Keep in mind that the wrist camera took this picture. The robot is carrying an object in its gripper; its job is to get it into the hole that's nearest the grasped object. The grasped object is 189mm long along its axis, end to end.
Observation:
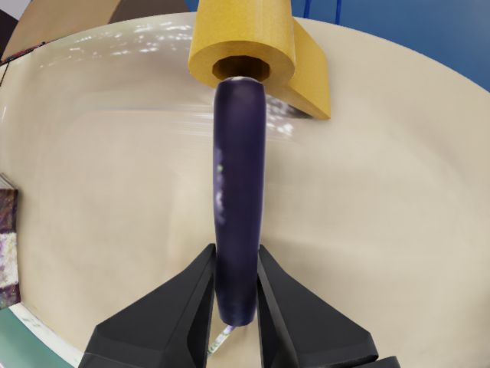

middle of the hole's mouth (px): (241, 71)
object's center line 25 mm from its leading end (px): (238, 138)
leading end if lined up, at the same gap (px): (241, 76)
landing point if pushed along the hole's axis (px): (241, 75)
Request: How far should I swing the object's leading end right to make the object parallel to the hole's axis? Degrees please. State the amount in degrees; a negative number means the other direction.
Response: 1
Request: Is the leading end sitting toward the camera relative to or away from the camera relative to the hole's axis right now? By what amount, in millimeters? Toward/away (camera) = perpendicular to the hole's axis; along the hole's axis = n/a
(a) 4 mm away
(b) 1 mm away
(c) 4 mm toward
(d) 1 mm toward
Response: a
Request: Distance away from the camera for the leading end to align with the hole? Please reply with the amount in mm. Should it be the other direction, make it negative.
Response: -4
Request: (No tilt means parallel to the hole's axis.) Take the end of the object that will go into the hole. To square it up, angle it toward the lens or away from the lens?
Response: Away from the lens
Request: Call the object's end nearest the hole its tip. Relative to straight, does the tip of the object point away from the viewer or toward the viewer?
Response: toward
